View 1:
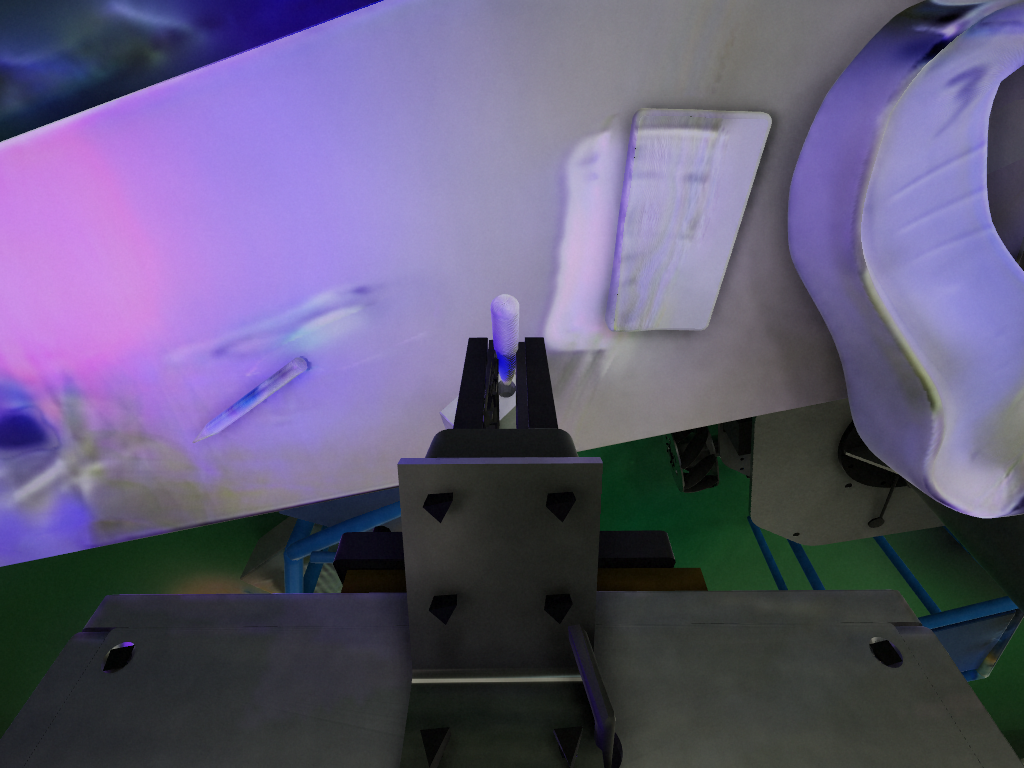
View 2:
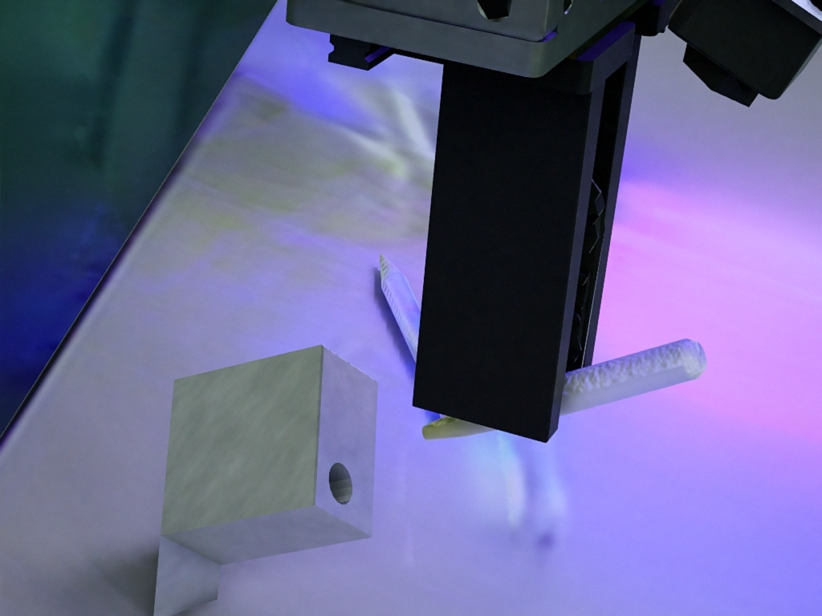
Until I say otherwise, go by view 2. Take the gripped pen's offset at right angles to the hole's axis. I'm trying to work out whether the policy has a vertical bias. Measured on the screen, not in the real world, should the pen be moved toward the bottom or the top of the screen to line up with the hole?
Bottom
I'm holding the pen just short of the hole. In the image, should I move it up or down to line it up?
down
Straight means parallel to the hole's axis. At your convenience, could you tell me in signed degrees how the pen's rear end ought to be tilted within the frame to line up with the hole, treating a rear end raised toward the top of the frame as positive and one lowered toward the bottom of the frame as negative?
-3.1°
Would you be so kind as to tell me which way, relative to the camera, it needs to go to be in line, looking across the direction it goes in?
Away from the camera
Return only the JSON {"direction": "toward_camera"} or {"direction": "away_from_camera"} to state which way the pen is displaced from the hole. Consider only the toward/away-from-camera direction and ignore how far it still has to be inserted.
{"direction": "toward_camera"}
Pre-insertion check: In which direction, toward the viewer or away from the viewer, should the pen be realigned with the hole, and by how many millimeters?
Away from the viewer, 3 mm
